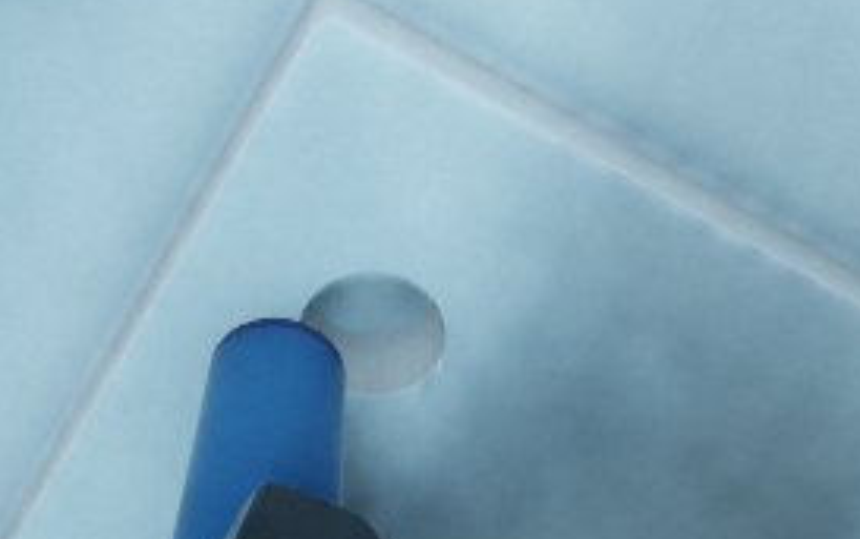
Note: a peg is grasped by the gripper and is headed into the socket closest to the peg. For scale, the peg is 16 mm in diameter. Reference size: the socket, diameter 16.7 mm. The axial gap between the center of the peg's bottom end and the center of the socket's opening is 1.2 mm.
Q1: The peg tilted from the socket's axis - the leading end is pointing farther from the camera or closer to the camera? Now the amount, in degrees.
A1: 0°
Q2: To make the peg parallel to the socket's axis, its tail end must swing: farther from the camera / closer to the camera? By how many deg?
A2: 0°
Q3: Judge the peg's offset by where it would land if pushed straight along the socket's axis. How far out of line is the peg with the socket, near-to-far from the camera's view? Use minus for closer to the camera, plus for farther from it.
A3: +5 mm
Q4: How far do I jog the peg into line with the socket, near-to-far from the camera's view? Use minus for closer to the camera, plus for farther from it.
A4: -5 mm
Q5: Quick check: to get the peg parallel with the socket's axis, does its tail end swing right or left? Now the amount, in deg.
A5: 0°
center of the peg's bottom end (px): (277, 372)
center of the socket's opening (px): (371, 337)
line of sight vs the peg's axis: 36°
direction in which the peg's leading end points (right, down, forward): [0.11, -0.47, 0.87]
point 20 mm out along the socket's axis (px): (373, 447)
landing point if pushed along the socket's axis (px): (278, 367)
